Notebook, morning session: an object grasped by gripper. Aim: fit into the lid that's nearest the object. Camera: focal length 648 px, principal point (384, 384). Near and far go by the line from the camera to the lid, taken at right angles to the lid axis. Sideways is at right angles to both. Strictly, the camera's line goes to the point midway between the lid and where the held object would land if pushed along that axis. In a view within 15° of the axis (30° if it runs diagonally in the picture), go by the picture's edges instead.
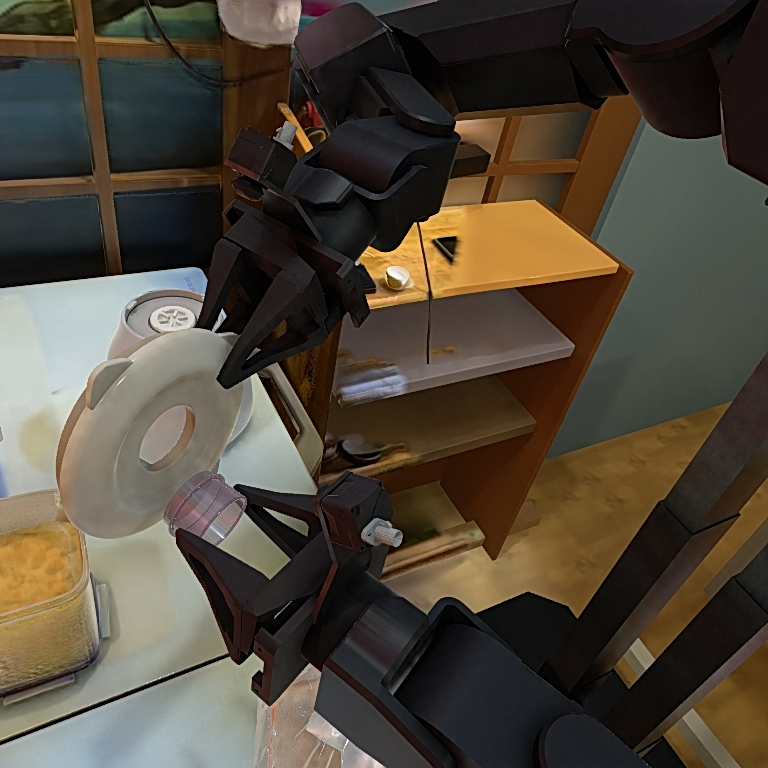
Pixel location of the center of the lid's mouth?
(176, 443)
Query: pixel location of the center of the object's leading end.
(187, 497)
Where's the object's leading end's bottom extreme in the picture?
(166, 523)
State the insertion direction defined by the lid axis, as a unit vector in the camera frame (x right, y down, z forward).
[-0.84, -0.42, 0.33]
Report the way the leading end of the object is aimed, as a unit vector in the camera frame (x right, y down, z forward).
[-0.80, -0.55, 0.24]
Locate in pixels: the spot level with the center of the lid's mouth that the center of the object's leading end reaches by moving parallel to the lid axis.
(172, 487)
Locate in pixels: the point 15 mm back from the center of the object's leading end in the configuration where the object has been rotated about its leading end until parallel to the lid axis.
(206, 509)
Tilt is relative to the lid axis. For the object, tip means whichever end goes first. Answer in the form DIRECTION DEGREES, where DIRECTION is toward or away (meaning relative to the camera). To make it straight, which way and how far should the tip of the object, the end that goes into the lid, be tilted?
away 7
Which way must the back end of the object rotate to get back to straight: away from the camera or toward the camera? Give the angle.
Toward the camera, 7°
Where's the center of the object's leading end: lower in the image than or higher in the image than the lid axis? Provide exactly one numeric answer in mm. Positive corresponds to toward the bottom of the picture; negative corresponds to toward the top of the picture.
23
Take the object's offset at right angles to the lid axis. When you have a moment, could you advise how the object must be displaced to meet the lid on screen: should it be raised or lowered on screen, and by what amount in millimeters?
Raised, 23 mm
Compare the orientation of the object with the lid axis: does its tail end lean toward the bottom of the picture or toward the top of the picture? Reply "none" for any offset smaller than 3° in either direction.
down
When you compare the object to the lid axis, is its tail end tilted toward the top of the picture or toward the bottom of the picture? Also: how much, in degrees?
6° down
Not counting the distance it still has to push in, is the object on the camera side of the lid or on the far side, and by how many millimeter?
On the far side, 26 mm.
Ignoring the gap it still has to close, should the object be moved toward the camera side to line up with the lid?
Yes
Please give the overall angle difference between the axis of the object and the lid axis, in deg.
9
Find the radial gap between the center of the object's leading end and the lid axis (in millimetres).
35
